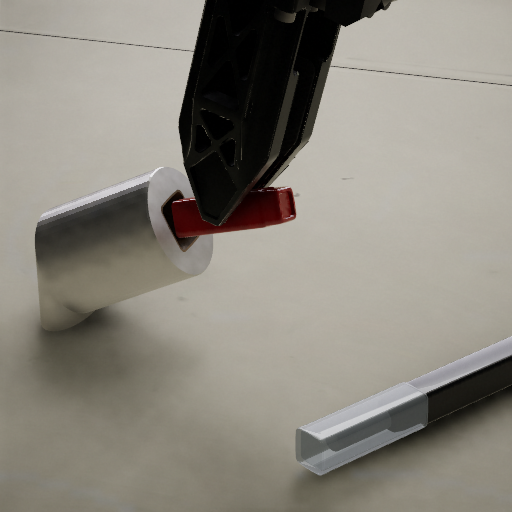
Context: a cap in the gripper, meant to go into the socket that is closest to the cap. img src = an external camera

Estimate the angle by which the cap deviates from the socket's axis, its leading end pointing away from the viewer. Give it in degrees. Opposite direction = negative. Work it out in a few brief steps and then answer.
Leading end at [183, 217]
30 mm back along its center line: [271, 206]
If it were straight, that would be at [269, 187]
The difference has a component of 2.5 px toward the viewer
At about 1.66 px/mm, that's 2.5 / 1.66 = 1.5 mm
Its rear end leans asin(1.5 / 30) = 3° that way, so its leading end points away from the viewer
=> 3

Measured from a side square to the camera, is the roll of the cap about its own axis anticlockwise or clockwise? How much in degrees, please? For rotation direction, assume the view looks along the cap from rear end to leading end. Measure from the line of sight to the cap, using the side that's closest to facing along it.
4 degrees anticlockwise

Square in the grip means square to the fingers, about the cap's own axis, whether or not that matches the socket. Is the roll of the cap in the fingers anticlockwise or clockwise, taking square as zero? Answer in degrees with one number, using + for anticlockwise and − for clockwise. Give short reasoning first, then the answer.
Across its leading end, its midline runs from [180, 199] to [186, 236]
Square in the fingers, that would run from [178, 199] to [187, 235]
So it's rolled about 9° clockwise
=> -9

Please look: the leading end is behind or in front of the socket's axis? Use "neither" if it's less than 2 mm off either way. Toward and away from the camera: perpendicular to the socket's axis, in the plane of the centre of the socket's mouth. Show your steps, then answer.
Leading end at [183, 217], socket at [181, 220]
Gap along the axis ≈ 4.8 mm
Pushed straight in, it lands at [169, 222]
Its miss has a component of 11.3 px toward the viewer
Scale that way ≈ 1.75 px/mm
Offset = 11.3 / 1.75 = 6.5 mm
=> In front

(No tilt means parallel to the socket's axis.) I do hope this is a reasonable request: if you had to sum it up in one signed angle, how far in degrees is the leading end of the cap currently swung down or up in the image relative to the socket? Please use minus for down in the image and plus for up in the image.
+10°

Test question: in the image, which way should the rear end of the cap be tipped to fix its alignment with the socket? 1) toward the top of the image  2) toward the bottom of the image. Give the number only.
1

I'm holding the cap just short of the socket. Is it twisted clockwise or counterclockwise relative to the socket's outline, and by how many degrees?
Clockwise, 17 degrees.

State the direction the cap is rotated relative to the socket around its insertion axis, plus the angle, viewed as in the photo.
clockwise, 17°
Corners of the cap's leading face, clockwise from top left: [169, 201], [189, 196], [196, 233], [176, 239]
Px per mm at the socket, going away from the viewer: 1.7
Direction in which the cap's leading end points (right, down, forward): [-0.85, 0.10, 0.51]
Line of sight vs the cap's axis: 57 degrees
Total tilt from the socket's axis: 11 degrees
